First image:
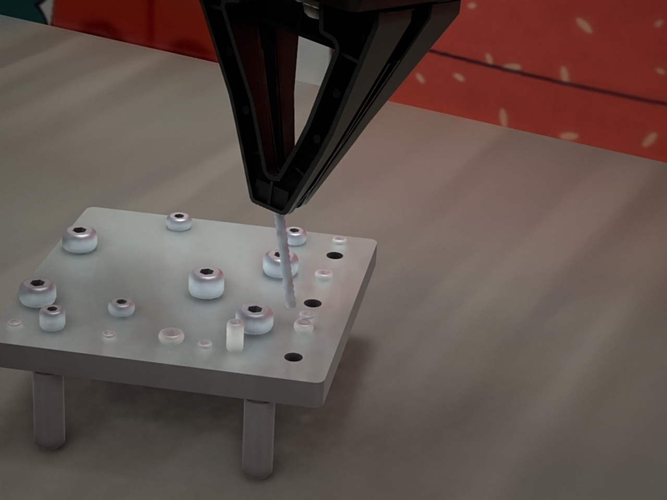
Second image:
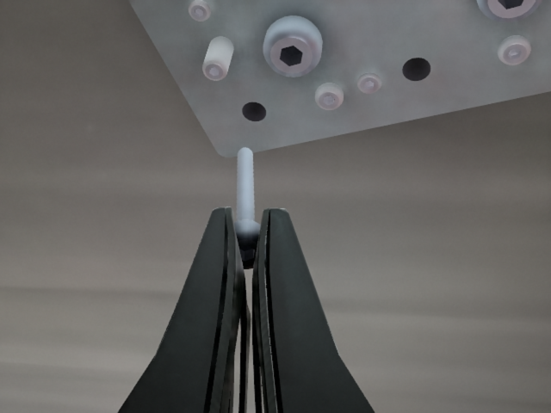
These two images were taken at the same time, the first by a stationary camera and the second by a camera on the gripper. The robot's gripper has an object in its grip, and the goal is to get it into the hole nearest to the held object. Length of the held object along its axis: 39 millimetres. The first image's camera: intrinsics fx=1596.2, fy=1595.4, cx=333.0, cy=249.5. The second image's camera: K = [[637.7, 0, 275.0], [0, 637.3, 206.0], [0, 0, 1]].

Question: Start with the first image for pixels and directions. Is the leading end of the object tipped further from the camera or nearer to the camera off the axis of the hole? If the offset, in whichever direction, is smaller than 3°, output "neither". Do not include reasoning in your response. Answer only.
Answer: Nearer

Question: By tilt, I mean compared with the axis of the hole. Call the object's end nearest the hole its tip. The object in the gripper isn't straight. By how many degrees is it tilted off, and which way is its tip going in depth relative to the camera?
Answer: 16°, tip toward the camera

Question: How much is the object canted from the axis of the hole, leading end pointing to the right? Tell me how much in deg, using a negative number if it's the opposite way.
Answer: 10

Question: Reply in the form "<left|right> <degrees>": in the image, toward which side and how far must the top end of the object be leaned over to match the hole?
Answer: right 10

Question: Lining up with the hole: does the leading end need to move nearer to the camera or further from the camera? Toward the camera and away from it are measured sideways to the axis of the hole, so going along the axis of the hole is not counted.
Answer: Nearer

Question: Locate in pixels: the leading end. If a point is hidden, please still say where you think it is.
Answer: (291, 307)

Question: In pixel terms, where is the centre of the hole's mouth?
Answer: (293, 357)

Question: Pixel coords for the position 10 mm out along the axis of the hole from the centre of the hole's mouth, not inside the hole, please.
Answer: (294, 329)

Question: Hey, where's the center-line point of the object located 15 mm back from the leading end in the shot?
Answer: (285, 260)

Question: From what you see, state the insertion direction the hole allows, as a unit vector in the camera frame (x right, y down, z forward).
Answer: [-0.05, 0.91, 0.42]

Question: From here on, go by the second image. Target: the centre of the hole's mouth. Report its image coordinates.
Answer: (254, 111)

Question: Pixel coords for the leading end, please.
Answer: (245, 153)

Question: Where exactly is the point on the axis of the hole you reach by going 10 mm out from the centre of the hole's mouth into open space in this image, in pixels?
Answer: (248, 138)

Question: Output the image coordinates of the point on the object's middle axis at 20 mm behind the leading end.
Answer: (245, 197)

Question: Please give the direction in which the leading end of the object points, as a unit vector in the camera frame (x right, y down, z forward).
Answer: [-0.04, -0.50, 0.86]

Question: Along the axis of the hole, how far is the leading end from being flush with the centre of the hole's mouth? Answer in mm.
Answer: 17.2 mm

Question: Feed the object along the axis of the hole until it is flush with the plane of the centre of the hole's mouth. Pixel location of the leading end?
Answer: (255, 105)

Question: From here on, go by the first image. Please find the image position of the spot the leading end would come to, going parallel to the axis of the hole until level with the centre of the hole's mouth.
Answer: (288, 354)

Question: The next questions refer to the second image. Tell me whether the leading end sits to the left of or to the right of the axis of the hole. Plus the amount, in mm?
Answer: 0.0 mm
